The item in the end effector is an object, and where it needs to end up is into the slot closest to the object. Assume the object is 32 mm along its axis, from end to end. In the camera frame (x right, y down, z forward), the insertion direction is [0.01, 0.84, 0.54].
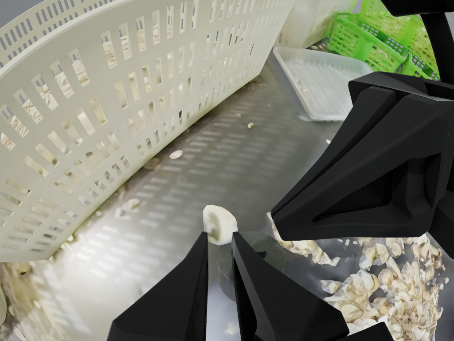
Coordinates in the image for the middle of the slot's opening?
(251, 256)

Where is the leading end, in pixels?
(223, 243)

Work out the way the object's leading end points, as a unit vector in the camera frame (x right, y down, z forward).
[0.12, 0.82, 0.57]

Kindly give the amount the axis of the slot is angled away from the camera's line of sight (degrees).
34

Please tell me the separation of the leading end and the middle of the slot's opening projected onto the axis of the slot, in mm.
29.6

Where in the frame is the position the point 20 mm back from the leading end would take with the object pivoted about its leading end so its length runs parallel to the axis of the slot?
(223, 220)

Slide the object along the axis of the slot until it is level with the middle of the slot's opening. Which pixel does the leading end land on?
(224, 269)

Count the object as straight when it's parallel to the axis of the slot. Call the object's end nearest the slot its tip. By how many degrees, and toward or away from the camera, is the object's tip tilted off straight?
3 degrees, away from the camera.

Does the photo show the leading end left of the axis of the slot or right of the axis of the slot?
Left

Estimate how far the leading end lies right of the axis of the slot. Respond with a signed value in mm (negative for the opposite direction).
-18.2

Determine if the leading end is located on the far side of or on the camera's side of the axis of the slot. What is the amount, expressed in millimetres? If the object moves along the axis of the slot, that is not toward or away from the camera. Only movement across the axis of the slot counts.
12.4 mm to the camera's side

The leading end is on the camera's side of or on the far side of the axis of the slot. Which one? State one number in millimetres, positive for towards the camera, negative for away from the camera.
12.4

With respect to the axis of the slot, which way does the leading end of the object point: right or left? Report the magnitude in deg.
7 degrees right

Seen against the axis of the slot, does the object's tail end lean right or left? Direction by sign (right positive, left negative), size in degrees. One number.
-7
